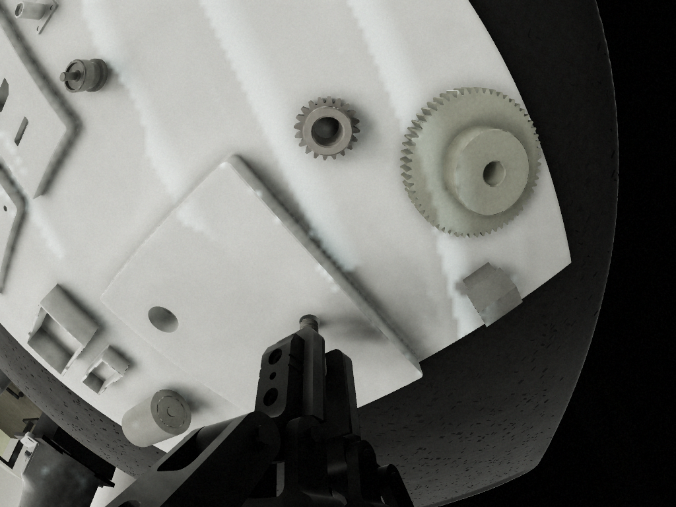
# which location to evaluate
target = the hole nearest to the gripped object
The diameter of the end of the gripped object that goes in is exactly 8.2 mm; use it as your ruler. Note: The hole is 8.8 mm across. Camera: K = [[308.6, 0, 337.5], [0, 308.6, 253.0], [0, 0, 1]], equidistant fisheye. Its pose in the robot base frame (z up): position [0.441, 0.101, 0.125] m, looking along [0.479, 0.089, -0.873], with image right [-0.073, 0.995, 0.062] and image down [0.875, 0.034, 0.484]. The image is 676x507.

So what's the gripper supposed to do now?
It's lined up and straight, so push it straight in.

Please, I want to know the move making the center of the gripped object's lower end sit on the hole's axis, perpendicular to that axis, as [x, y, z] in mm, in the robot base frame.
[0.0, 0.2, 0.0]

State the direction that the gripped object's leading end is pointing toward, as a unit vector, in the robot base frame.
[-0.03, -0.02, -1.00]

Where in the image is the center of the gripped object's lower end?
(308, 324)

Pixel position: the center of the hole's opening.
(309, 322)

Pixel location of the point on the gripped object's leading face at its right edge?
(318, 324)

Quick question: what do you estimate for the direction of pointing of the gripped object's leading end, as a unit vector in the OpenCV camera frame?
[-0.08, -0.51, 0.86]

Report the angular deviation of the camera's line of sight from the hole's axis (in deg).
42

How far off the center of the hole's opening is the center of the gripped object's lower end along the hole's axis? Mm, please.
1.3 mm

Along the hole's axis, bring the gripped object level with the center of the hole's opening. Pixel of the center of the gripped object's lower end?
(309, 322)

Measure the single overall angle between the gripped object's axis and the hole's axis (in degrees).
2
